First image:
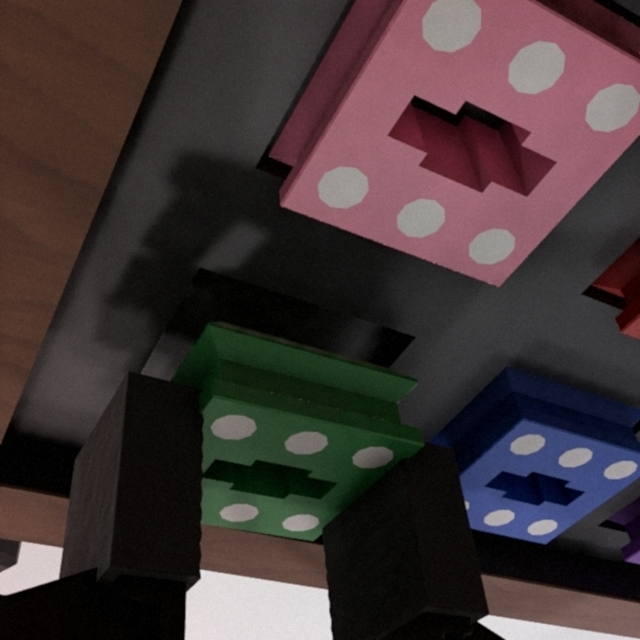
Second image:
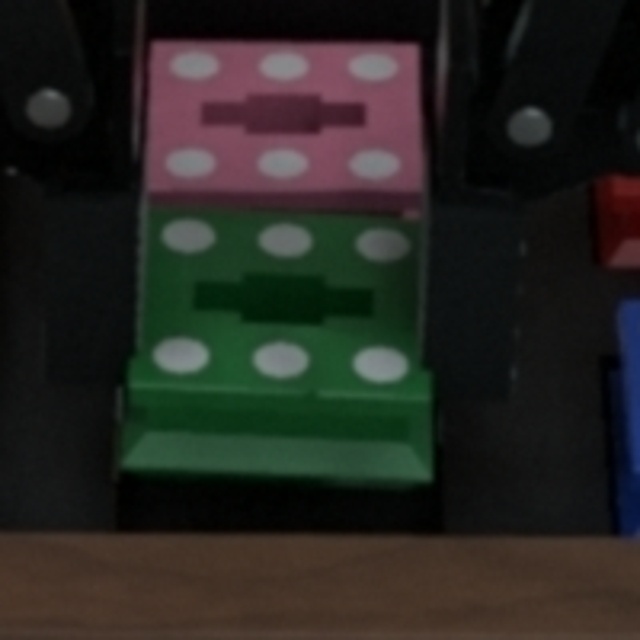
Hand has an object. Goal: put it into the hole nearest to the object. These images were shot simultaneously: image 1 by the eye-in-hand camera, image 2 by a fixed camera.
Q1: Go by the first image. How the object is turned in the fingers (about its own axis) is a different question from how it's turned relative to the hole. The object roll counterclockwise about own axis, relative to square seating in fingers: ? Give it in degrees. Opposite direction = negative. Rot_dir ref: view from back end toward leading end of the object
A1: 0
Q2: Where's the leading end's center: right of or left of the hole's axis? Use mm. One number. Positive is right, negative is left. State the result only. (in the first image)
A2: 0
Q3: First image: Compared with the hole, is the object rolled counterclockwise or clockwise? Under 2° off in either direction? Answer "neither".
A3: neither
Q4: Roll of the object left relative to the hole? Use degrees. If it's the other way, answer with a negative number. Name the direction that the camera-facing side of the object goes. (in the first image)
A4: -1
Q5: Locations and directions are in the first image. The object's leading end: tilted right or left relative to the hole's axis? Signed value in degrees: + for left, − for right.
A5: 1
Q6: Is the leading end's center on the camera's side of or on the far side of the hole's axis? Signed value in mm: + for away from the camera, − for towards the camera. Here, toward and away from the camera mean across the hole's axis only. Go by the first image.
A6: -1
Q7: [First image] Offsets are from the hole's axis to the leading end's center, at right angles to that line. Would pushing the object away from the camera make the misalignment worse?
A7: No
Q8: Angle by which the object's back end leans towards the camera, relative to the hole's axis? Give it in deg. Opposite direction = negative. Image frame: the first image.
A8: -4
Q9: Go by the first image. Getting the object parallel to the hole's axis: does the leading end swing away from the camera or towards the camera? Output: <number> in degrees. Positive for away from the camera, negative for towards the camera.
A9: 4
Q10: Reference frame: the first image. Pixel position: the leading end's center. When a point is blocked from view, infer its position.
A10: [266, 398]
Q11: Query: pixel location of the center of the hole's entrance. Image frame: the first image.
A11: [262, 377]
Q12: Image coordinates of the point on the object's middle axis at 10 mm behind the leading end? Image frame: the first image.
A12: [270, 472]
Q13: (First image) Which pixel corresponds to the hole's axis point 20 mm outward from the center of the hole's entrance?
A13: [268, 520]
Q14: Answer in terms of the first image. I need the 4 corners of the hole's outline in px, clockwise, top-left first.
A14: [199, 266], [417, 336], [309, 459], [116, 415]
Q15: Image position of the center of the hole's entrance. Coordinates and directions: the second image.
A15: [279, 446]
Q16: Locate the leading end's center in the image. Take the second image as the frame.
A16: [278, 401]
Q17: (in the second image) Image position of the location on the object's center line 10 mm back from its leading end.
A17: [282, 308]
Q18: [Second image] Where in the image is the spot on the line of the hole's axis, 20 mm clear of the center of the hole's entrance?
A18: [279, 253]
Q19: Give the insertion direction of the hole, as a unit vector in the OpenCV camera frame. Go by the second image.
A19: [-0.01, 0.80, 0.59]
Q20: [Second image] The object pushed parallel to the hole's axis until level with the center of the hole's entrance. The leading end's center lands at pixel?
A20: [278, 440]
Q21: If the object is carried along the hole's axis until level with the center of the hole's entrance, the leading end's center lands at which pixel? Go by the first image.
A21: [264, 372]
